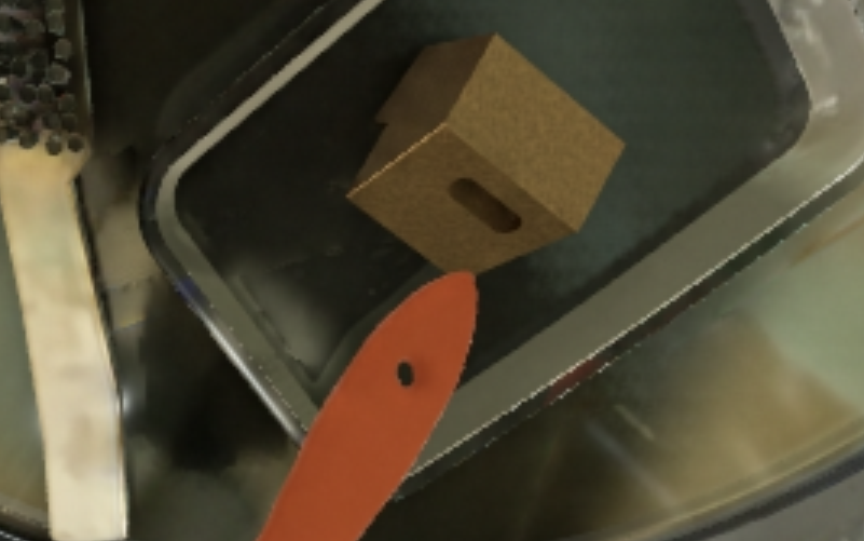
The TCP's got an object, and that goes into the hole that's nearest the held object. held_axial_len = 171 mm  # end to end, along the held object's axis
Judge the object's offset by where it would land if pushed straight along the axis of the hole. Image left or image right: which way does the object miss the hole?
Image right
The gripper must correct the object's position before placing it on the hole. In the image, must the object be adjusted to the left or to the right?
To the left
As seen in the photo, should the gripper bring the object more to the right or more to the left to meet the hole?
It should bring it more to the left.
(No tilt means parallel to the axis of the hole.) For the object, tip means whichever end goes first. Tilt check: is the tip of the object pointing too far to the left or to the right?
right
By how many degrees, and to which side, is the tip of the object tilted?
2° to the right
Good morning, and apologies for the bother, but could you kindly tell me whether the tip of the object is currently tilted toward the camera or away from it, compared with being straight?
Toward
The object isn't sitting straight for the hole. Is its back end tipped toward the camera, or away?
Away
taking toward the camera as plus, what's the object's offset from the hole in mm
-2.1 mm
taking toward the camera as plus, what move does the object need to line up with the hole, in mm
+2.1 mm
